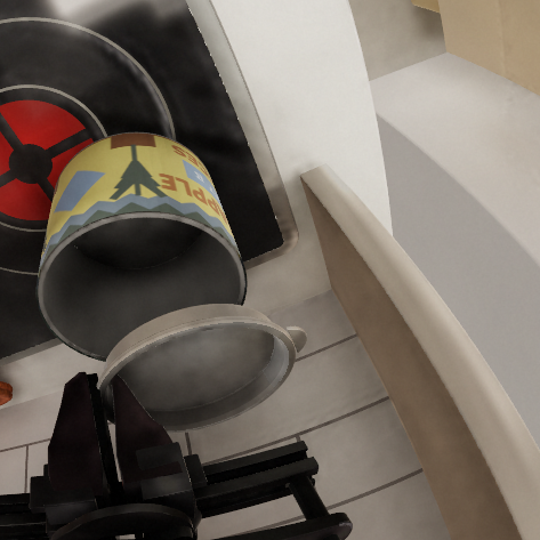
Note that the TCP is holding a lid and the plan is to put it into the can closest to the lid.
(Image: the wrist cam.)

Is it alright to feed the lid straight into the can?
No. Swing the lid's tail end 6° left and 4° towards the camera, pivoting on its leading end. Move the lid 12.4 mm left and 24.8 mm towards the camera. Then guide it straight in.
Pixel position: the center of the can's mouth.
[142, 300]
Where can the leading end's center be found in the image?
[192, 363]
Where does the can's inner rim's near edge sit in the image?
[127, 218]
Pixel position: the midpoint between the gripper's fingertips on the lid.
[105, 399]
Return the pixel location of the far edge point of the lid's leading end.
[194, 403]
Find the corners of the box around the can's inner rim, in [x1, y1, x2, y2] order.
[43, 218, 239, 361]
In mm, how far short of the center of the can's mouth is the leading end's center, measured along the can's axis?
7.0 mm
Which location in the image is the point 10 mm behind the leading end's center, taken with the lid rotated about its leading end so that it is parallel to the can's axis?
[196, 388]
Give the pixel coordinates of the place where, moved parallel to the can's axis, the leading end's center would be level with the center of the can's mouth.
[189, 346]
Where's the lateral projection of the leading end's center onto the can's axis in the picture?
[144, 318]
